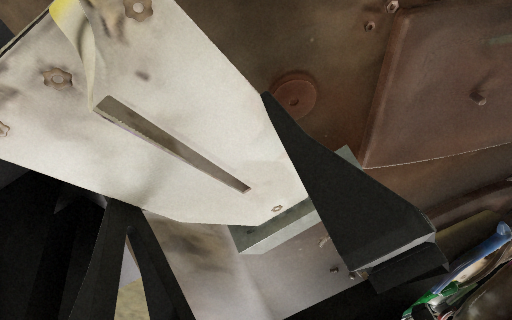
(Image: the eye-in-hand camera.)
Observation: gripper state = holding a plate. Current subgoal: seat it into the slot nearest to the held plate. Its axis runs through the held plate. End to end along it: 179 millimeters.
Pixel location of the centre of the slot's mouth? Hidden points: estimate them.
[285, 211]
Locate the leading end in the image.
[283, 210]
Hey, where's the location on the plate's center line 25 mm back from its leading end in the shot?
[266, 200]
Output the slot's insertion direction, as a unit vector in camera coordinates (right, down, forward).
[0.42, 0.25, 0.87]
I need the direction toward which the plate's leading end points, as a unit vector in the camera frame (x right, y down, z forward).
[0.48, 0.35, 0.80]
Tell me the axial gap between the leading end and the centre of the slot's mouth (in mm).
2.3
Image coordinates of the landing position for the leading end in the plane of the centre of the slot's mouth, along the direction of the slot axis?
[285, 211]
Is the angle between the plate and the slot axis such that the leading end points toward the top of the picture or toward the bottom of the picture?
down
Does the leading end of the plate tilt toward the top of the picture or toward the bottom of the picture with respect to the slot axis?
down
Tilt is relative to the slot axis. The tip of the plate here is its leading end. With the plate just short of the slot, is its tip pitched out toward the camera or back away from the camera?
Out toward the camera
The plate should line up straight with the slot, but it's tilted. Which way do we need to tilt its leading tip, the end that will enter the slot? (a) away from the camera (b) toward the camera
a
